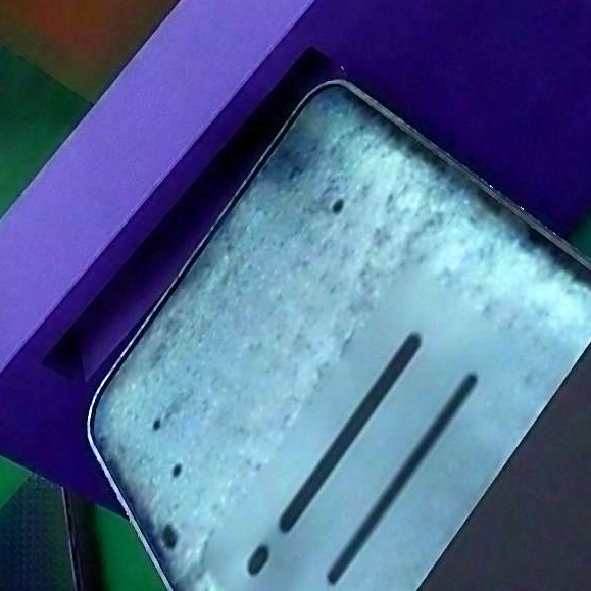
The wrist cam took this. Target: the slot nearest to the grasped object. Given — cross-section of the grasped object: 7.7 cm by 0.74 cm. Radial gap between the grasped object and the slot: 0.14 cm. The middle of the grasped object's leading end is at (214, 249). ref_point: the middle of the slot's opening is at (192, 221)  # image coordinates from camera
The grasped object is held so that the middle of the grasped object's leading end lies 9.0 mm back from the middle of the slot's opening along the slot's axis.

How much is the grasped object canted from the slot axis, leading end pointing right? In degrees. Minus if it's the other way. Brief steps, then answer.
Leading end at (214, 249)
50 mm back along its center line: (353, 412)
If it were straight, that would be at (279, 444)
The difference has a component of 80.8 px right
At about 6.9 px/mm, that's 80.8 / 6.9 = 11.7 mm
Its back end leans asin(11.7 / 50) = 14° that way, so its leading end points left
So: -14

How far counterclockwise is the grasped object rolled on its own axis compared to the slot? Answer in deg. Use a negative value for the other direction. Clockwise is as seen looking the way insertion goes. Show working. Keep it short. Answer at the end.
Across its leading end, its midline runs from (102, 407) to (326, 91)
Matched to the slot, that would run from (104, 408) to (324, 90)
So it's rolled about 1° clockwise
So: -1

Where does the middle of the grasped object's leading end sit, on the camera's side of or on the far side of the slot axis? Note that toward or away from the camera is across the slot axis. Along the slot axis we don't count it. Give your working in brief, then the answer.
Leading end at (214, 249), slot at (192, 221)
Gap along the axis ≈ 9.0 mm
Pushed straight in, it lands at (205, 222)
Its miss has a component of 5.0 px away from the camera
Scale that way ≈ 4.59 px/mm
Offset = 5.0 / 4.59 = 1.1 mm
So: Far side

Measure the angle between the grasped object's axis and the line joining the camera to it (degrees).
38
